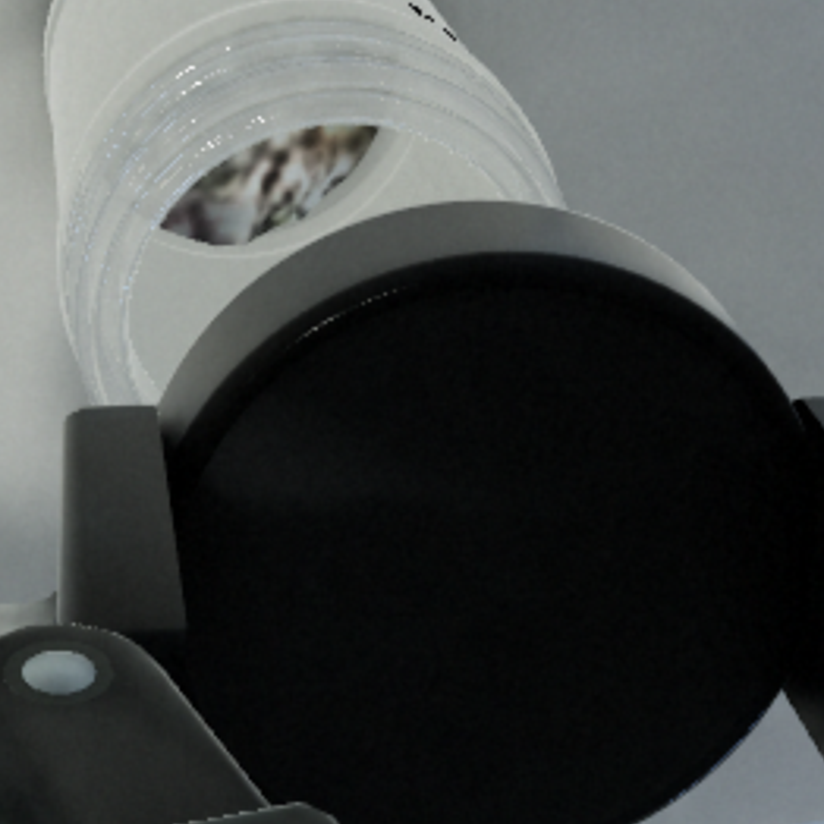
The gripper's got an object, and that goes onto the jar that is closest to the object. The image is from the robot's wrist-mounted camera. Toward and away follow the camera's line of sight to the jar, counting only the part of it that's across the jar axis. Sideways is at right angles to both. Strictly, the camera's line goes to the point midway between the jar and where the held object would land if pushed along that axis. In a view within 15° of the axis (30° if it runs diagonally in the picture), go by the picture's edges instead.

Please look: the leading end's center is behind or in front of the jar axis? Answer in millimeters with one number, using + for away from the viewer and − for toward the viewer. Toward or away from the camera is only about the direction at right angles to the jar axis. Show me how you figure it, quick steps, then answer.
Leading end at [456, 509], jar at [337, 331]
Gap along the axis ≈ 28.5 mm
Pushed straight on, it lands at [397, 372]
Its miss has a component of 60.5 px away from the viewer
Scale that way ≈ 10.44 px/mm
Offset = 60.5 / 10.44 = 5.8 mm
So: 5.8

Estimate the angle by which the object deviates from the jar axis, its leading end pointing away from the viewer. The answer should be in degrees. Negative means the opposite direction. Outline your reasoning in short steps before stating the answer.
If it were straight, the object would be seen about 28° from end-on
It's seen about 27° from end-on
Its rear end leans 28 - 27 = 1° toward the viewer, so its leading end points away from the viewer
So: 1

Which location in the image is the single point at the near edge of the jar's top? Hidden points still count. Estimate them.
[246, 110]

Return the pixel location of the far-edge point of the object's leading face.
[557, 763]

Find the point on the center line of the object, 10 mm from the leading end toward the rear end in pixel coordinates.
[479, 567]

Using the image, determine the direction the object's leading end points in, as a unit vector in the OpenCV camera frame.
[-0.05, -0.42, 0.91]

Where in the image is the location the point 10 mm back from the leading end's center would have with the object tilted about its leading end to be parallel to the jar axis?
[481, 568]
